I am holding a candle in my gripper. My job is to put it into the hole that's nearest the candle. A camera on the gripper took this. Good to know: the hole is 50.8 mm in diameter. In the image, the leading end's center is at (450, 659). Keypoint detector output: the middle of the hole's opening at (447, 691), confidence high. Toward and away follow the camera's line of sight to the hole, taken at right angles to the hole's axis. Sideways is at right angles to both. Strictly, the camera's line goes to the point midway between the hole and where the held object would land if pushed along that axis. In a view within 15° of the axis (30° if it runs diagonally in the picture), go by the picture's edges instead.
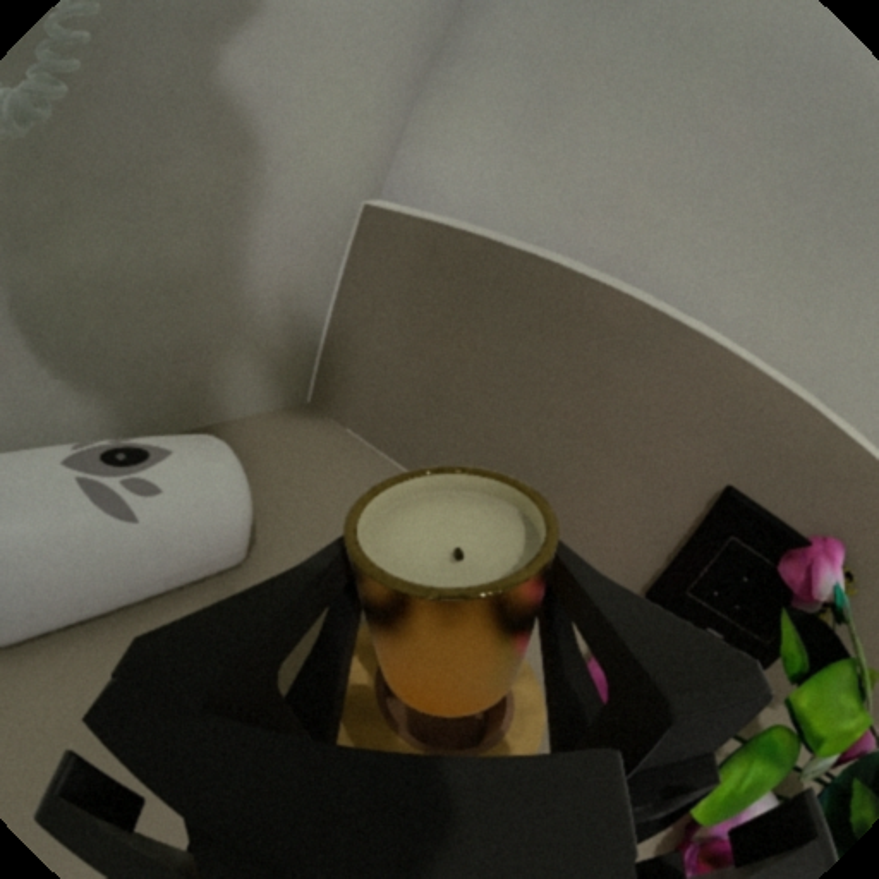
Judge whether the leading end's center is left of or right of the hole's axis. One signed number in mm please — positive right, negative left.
-6.6

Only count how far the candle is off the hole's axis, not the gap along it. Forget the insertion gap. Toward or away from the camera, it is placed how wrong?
Too much toward the camera

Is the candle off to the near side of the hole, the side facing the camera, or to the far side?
near

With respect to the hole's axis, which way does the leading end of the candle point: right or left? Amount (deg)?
17.9° right

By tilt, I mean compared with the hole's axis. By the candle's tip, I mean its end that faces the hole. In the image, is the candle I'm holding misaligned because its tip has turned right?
Yes

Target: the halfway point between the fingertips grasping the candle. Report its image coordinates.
(451, 546)

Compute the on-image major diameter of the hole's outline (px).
128

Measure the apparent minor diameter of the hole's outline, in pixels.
105

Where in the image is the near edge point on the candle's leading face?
(413, 709)

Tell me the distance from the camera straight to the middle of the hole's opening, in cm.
16.6 cm

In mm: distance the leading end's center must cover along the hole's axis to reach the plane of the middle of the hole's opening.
24.5 mm

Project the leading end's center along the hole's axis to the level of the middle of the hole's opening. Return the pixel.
(428, 689)

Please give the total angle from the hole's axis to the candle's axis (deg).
20.3

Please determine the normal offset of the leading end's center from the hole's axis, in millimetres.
7.9
